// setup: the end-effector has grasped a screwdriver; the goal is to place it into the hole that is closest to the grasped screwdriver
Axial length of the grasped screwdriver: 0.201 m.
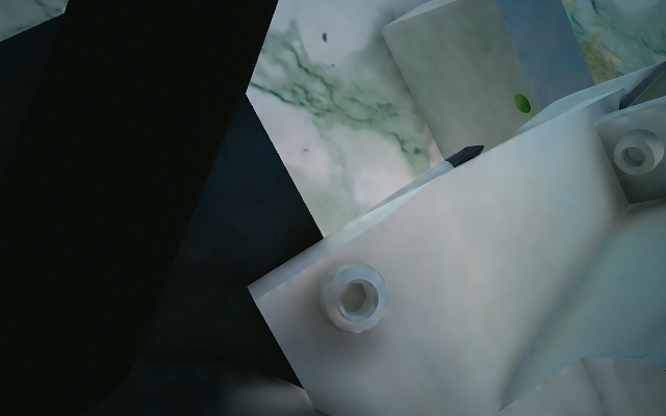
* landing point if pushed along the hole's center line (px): (530, 113)
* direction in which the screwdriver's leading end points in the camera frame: [0.76, -0.48, 0.43]

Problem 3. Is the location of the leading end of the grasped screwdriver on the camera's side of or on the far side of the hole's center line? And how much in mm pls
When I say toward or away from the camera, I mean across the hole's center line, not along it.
camera's side, 1 mm

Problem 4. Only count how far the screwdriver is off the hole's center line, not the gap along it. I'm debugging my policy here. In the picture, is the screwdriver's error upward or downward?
Downward

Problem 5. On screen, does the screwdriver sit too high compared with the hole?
No
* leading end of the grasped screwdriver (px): (482, 146)
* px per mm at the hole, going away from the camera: 1.9

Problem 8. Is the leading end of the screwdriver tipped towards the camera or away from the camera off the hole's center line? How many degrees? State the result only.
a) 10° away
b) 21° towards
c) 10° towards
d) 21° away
a
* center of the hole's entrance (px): (522, 103)
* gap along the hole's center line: 20 mm
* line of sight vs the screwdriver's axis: 51°
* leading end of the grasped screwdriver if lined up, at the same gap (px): (474, 135)
